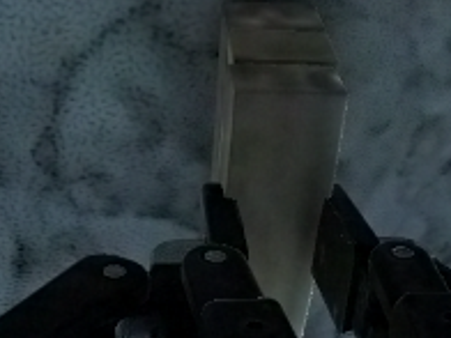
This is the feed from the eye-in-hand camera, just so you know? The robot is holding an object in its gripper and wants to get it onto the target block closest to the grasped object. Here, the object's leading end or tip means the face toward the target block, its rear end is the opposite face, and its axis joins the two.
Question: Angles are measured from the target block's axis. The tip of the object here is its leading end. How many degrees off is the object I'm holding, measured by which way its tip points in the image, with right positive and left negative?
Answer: -2°
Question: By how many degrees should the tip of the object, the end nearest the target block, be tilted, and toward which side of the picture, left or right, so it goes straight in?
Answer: 2° to the right
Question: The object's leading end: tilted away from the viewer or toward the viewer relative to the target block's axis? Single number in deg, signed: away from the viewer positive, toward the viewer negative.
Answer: 8
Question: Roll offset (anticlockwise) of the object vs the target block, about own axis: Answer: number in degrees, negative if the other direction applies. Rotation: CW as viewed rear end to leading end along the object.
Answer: -1
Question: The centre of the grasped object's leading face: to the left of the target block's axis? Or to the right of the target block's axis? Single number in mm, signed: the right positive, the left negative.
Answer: -2.3
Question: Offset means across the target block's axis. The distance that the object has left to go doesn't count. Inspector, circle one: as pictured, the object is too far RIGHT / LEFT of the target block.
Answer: Left
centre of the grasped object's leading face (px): (265, 200)
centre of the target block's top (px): (271, 185)
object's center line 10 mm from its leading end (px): (271, 224)
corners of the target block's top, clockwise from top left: (232, 59), (341, 59), (298, 280), (212, 283)
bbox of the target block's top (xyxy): [212, 59, 341, 283]
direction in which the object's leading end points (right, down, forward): [0.01, -0.45, 0.89]
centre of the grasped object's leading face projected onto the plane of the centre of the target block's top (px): (262, 187)
